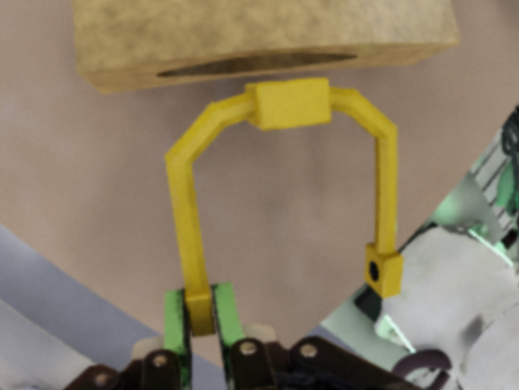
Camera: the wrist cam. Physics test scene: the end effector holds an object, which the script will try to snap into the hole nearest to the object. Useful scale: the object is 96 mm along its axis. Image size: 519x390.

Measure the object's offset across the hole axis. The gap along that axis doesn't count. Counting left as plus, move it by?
7.4 mm
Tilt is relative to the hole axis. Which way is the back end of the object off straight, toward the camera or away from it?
Away from the camera, by 11°.
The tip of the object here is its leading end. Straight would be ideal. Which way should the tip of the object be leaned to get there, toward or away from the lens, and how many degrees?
Away from the lens, 11°
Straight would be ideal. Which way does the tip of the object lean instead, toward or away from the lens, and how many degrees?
Toward the lens, 11°
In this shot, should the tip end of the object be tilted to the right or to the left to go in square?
It should be tilted to the left.
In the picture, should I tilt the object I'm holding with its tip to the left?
Yes
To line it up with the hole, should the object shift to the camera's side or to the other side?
the other side
